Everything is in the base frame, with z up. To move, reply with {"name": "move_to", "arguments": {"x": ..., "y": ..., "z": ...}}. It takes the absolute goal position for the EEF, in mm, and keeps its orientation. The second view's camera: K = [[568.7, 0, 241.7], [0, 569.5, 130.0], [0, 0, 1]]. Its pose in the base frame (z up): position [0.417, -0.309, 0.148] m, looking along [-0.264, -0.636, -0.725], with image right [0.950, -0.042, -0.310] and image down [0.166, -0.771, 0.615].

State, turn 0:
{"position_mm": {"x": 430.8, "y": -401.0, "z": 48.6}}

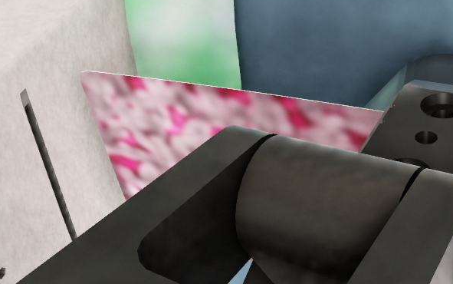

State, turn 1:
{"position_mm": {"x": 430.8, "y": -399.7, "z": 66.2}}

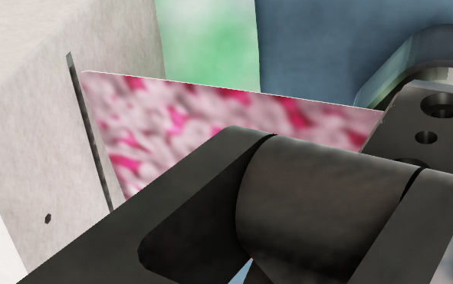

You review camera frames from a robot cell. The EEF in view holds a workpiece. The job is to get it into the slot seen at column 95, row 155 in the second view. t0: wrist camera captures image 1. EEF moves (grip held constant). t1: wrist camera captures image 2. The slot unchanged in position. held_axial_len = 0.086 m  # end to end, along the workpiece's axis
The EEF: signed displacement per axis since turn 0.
{"x": 0.0, "y": 1.3, "z": 17.6}
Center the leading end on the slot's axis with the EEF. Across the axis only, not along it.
{"name": "move_to", "arguments": {"x": 430.8, "y": -400.9, "z": 65.0}}
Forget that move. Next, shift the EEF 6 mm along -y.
{"name": "move_to", "arguments": {"x": 430.8, "y": -405.7, "z": 66.2}}
